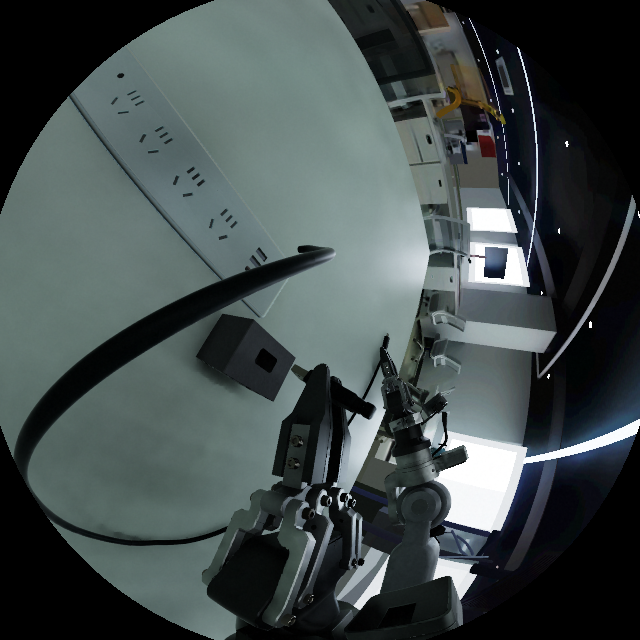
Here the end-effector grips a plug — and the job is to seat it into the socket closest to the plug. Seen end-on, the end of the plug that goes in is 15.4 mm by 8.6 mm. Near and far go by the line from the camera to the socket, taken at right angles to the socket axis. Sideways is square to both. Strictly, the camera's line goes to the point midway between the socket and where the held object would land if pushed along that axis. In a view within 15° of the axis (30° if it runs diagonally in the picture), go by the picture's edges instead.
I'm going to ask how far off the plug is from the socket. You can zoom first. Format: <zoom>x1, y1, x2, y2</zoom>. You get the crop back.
<zoom>230, 310, 390, 470</zoom>
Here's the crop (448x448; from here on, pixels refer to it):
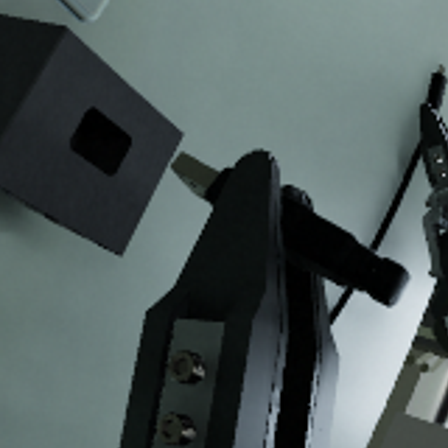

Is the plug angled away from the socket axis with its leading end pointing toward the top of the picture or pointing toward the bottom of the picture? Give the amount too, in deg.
9° up

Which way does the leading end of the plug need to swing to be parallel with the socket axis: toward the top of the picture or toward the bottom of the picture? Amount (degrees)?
9° down

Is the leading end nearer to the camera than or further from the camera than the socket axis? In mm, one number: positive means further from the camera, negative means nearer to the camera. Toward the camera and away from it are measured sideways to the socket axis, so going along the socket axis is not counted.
+1.6

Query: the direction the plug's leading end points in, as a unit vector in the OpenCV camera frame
[-0.72, -0.24, 0.65]

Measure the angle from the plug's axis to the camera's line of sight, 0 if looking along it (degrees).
50

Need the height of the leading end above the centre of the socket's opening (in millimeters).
26.7

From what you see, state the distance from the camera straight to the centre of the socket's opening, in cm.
15.9 cm

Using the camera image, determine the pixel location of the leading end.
(187, 172)

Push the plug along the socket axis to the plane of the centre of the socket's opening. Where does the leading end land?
(106, 144)

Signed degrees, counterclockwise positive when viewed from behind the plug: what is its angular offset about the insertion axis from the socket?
-7

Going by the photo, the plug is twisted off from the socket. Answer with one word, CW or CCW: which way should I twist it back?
CCW

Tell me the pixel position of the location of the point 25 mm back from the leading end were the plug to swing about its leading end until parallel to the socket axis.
(283, 203)

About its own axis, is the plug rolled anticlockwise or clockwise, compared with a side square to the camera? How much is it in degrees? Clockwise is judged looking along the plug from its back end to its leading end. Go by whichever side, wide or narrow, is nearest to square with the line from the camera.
13° clockwise

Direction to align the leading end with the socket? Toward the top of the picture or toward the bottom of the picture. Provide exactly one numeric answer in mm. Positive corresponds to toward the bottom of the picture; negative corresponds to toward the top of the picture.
-0.1

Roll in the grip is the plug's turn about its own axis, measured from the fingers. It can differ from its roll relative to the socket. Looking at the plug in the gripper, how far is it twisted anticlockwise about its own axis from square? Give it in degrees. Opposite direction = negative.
-8

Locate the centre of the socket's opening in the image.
(102, 142)

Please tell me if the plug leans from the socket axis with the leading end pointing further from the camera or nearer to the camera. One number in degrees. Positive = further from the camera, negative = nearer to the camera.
+2
